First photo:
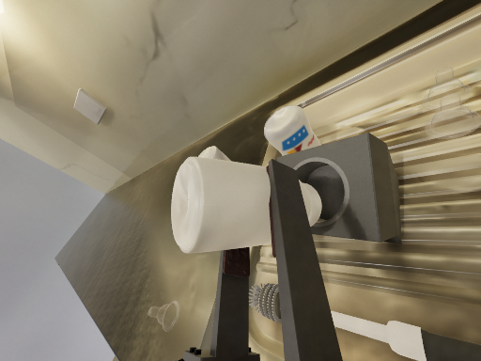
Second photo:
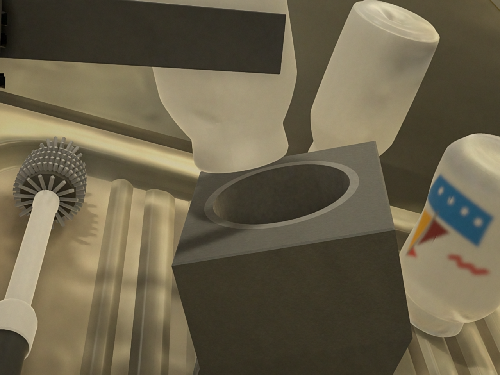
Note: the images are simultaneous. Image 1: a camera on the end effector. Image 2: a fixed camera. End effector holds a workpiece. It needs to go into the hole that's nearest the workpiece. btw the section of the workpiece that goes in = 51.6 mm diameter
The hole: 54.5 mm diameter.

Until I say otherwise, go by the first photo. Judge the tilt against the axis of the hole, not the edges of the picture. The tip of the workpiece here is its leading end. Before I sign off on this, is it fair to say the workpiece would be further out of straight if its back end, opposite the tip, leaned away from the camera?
Yes
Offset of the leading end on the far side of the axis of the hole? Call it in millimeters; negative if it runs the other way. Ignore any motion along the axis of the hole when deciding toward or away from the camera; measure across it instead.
-1
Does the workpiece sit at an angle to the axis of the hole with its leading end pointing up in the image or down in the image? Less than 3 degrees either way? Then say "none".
none
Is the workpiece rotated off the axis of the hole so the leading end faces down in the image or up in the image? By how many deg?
1 degree down
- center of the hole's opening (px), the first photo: (312, 191)
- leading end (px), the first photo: (302, 205)
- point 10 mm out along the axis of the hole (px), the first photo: (306, 191)
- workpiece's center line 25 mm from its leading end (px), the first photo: (281, 204)
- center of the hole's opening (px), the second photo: (280, 192)
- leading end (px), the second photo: (242, 158)
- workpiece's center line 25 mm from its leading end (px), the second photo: (230, 95)
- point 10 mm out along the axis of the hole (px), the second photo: (275, 169)
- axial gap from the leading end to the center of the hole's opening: 17 mm
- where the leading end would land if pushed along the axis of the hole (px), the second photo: (251, 197)
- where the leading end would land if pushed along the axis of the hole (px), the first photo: (313, 204)
